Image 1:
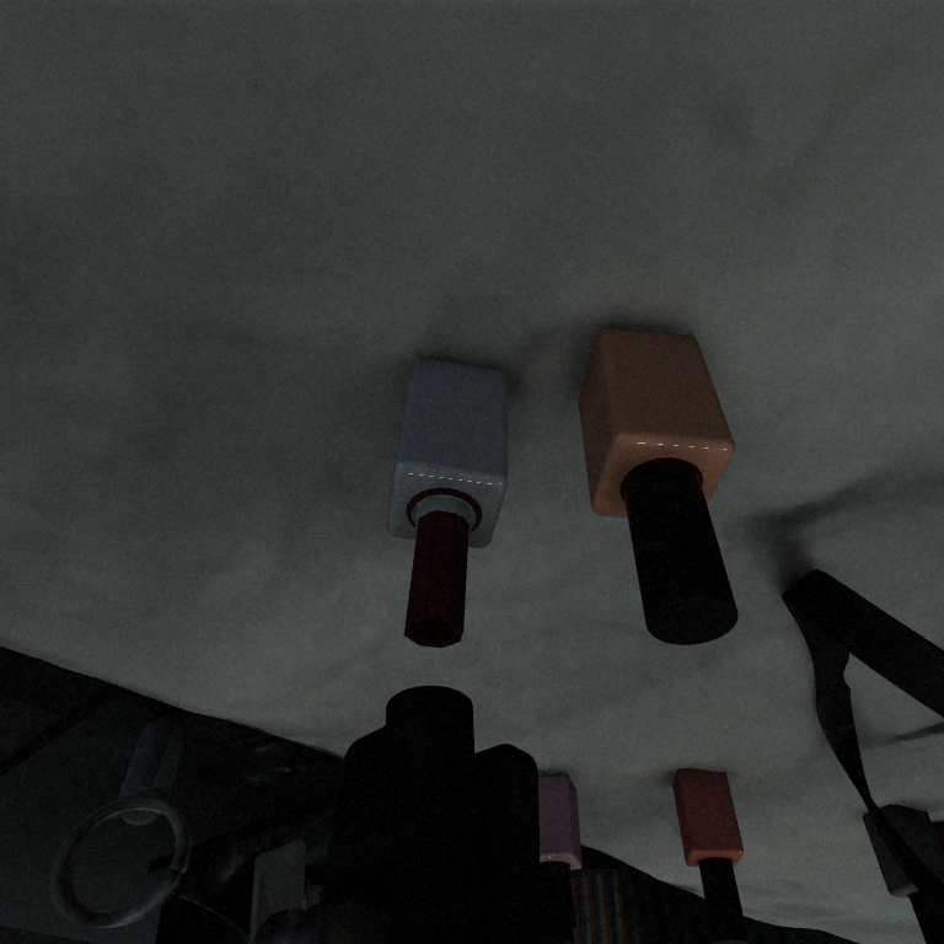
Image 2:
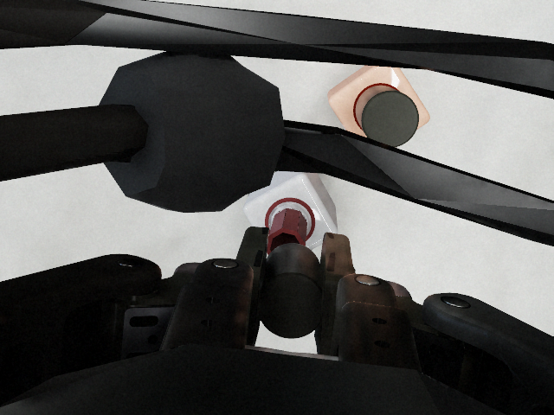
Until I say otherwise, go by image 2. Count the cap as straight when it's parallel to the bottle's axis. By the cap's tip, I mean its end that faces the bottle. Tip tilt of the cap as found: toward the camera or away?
As found, the tip is tilted 4° away from the camera.

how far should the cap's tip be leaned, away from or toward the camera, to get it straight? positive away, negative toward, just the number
-4°

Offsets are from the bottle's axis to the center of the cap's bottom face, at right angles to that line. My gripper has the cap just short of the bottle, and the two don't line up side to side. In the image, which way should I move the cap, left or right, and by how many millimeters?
Left, 3 mm

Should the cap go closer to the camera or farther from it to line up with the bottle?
Closer

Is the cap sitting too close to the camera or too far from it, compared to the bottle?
Too far
